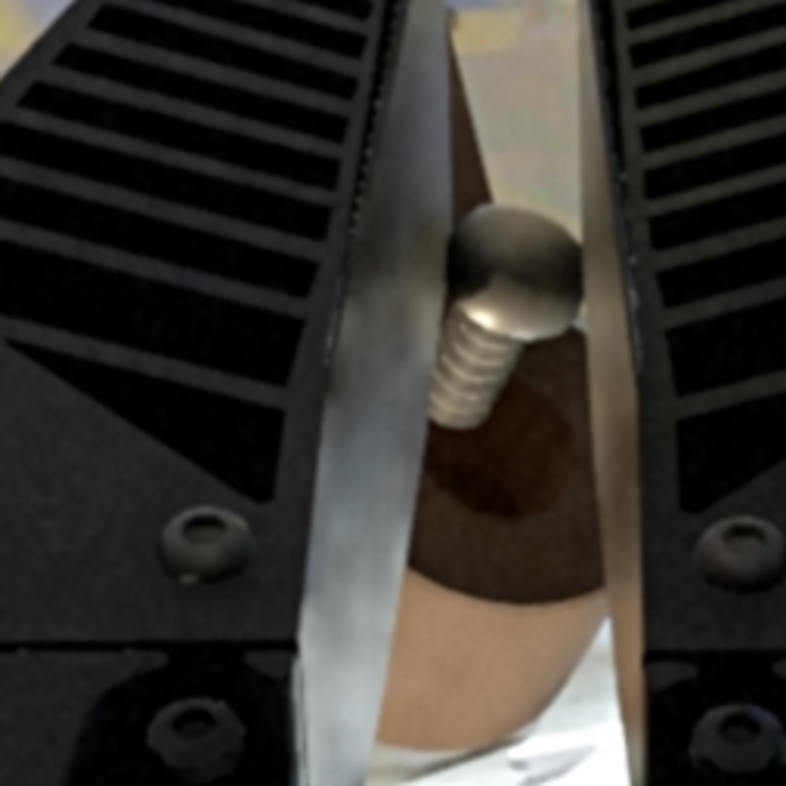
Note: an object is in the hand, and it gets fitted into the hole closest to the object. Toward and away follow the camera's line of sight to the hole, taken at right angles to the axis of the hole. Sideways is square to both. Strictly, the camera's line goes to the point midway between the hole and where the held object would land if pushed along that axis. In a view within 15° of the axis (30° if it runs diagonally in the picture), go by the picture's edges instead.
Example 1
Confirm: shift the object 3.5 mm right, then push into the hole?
Not yet. Tilt the object's rear end 4° toward the camera, pivoting on its leading end. Then make that move, and guide it straight in.
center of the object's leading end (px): [441, 415]
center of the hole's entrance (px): [496, 443]
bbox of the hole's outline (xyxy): [412, 369, 578, 519]
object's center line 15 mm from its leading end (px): [528, 247]
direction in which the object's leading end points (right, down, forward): [-0.35, 0.72, 0.60]
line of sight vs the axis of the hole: 38°
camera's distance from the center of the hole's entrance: 23.1 cm
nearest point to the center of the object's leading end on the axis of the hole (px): [507, 423]
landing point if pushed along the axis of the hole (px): [430, 436]
